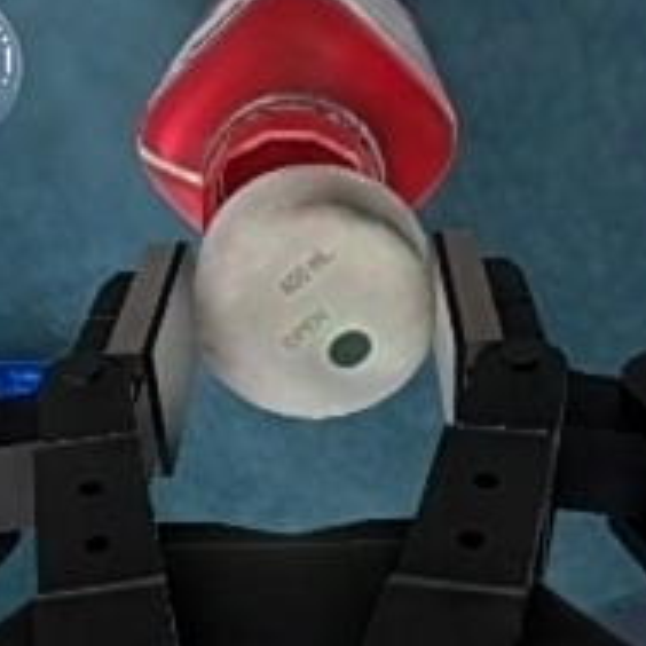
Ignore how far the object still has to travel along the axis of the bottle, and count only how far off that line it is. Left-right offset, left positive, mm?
-5 mm
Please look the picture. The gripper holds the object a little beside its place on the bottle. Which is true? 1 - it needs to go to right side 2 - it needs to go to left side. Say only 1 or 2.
2
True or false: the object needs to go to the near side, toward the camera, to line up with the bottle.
True
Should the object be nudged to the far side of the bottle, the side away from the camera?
No
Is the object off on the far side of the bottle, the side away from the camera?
Yes
